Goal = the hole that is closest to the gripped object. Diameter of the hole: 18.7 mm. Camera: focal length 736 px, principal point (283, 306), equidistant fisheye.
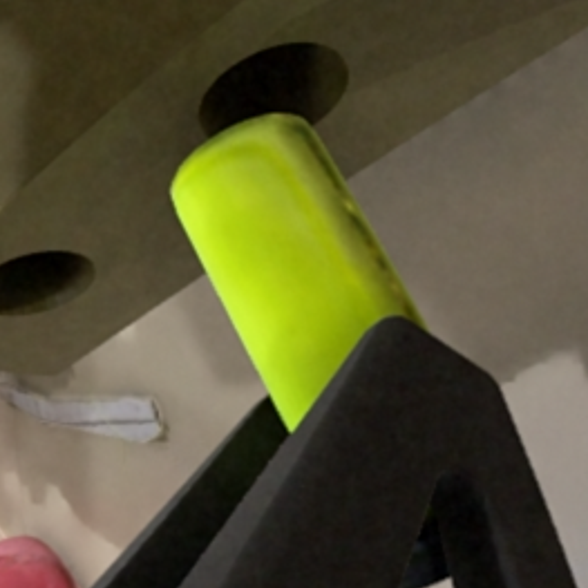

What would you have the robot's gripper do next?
Swing the gripped object's back end 6° left and 10° toward the camera, pivoting on its leading end. Shift the gripped object 6.5 mm right and 2.0 mm away from the camera. Then push it straight in.

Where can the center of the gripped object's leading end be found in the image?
(237, 156)

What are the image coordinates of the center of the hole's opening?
(275, 98)

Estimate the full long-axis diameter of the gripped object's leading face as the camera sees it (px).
154 px

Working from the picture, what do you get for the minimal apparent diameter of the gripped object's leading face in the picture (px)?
60 px

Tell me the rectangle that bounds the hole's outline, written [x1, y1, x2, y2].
[197, 41, 349, 148]

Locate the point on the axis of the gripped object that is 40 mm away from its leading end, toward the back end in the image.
(416, 486)

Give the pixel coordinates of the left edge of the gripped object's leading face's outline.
(170, 193)

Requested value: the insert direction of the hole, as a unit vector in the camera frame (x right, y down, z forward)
[-0.34, -0.87, 0.35]

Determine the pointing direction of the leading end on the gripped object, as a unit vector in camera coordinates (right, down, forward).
[-0.46, -0.87, 0.19]

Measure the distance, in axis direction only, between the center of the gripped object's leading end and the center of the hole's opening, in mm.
6.6 mm

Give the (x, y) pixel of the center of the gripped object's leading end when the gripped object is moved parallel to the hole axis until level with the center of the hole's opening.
(219, 111)

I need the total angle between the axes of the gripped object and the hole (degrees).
11°
